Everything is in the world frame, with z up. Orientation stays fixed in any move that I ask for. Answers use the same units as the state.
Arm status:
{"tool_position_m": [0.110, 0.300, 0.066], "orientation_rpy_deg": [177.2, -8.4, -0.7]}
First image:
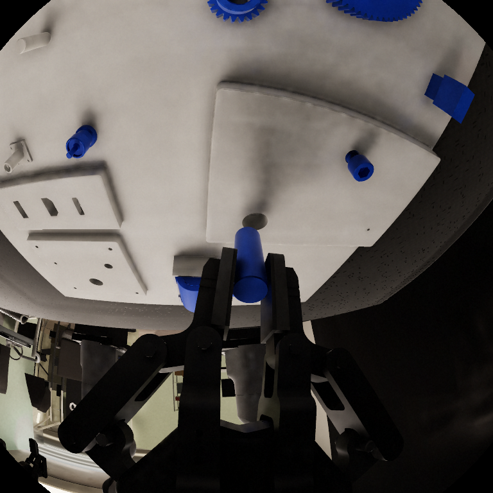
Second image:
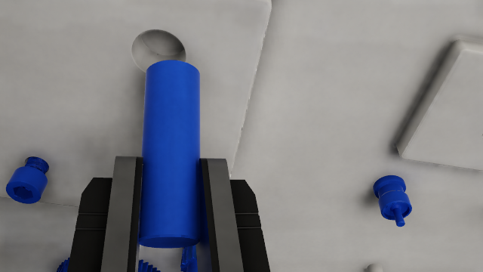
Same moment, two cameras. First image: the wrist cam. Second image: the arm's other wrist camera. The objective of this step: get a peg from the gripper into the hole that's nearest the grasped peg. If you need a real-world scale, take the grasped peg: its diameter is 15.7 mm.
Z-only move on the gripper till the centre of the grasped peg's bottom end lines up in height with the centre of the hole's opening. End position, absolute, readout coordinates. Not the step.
[0.110, 0.300, 0.054]

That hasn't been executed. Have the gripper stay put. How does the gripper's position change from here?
[0.000, 0.000, 0.000]

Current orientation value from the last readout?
[177.2, -8.4, -0.7]
